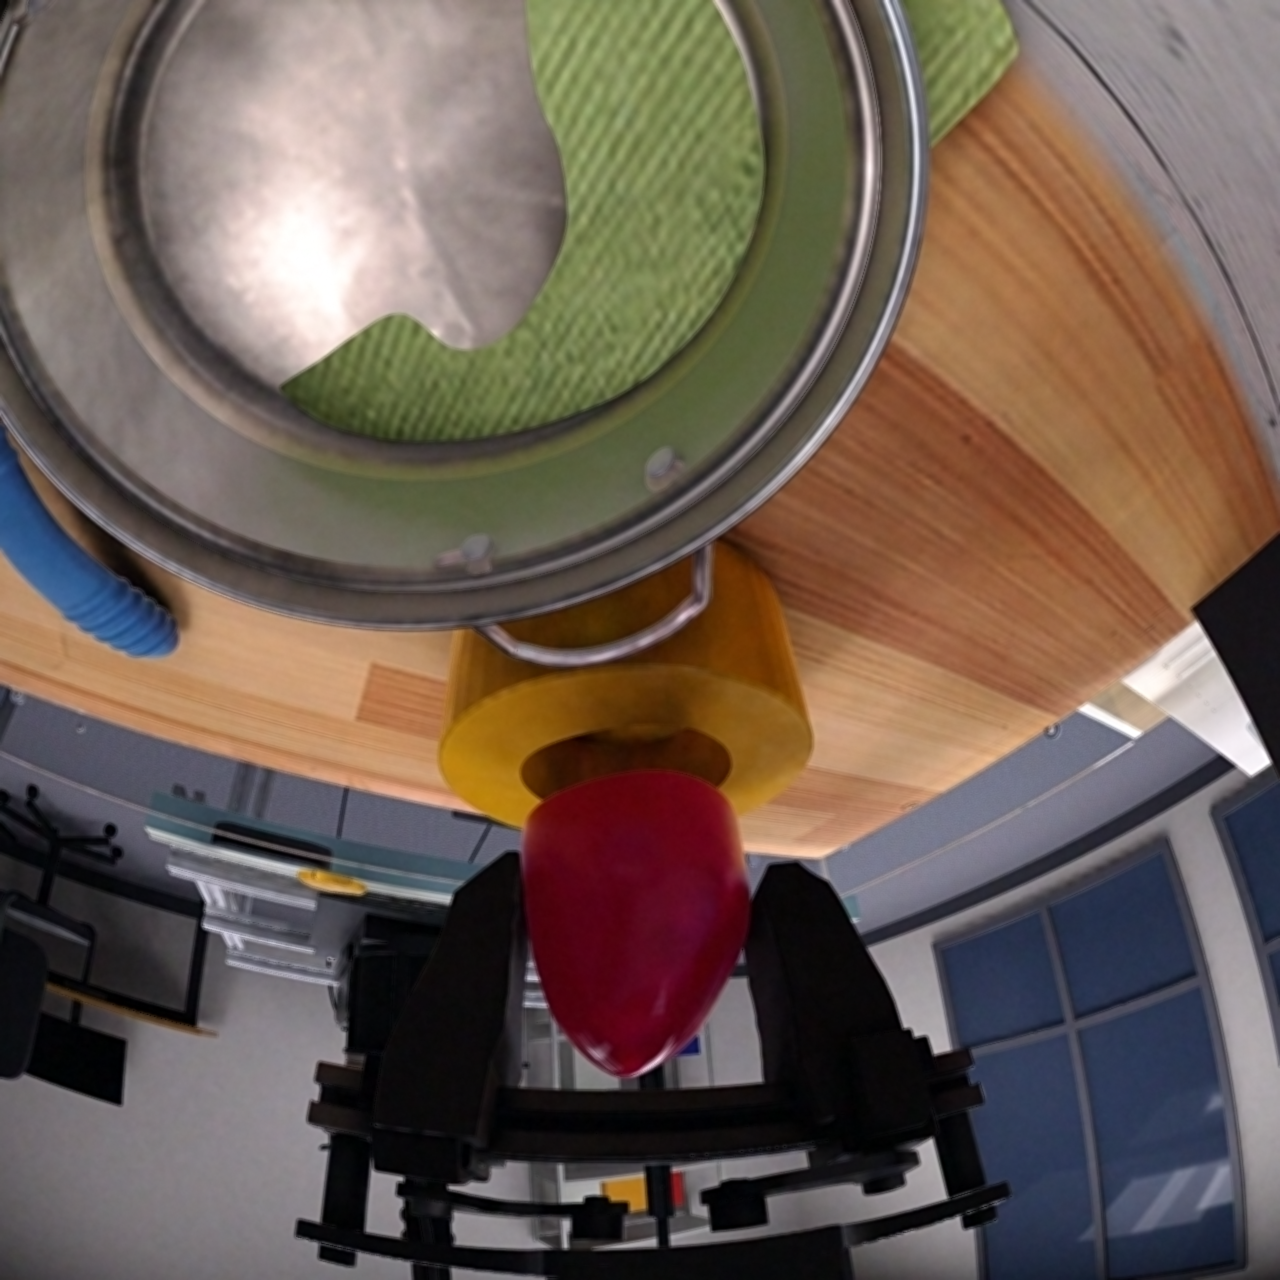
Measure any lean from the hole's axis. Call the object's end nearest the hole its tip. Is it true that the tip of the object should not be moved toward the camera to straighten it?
No
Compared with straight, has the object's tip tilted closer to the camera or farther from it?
Farther from the camera.
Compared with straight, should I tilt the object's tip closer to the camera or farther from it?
Closer to the camera.
